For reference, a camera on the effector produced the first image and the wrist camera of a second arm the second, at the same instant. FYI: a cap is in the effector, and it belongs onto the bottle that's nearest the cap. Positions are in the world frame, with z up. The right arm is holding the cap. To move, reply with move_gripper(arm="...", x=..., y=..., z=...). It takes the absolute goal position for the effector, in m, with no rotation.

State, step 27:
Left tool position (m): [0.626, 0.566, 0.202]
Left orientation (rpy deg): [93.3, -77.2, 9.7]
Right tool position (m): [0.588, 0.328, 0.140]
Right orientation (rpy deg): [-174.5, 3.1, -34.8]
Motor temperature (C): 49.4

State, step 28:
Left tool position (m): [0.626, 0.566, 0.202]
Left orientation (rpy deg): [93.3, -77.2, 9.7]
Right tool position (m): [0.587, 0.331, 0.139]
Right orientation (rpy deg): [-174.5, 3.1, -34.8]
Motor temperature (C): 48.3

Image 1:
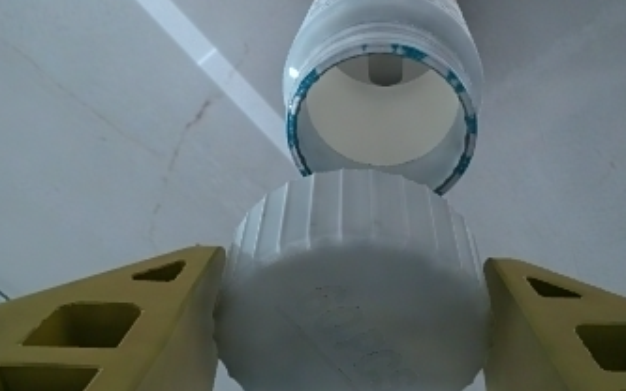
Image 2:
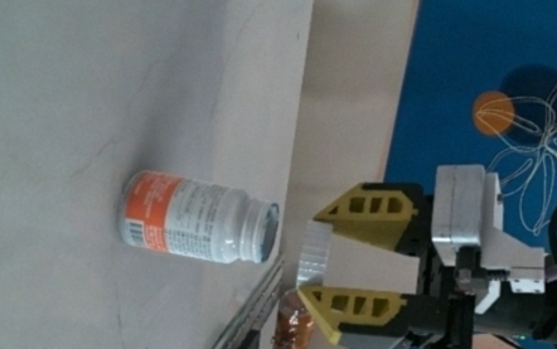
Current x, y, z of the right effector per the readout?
[0.587, 0.331, 0.139]

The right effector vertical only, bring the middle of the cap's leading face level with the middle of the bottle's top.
move_gripper(arm="right", x=0.587, y=0.331, z=0.121)

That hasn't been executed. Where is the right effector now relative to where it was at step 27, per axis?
[-0.001, 0.003, -0.001]
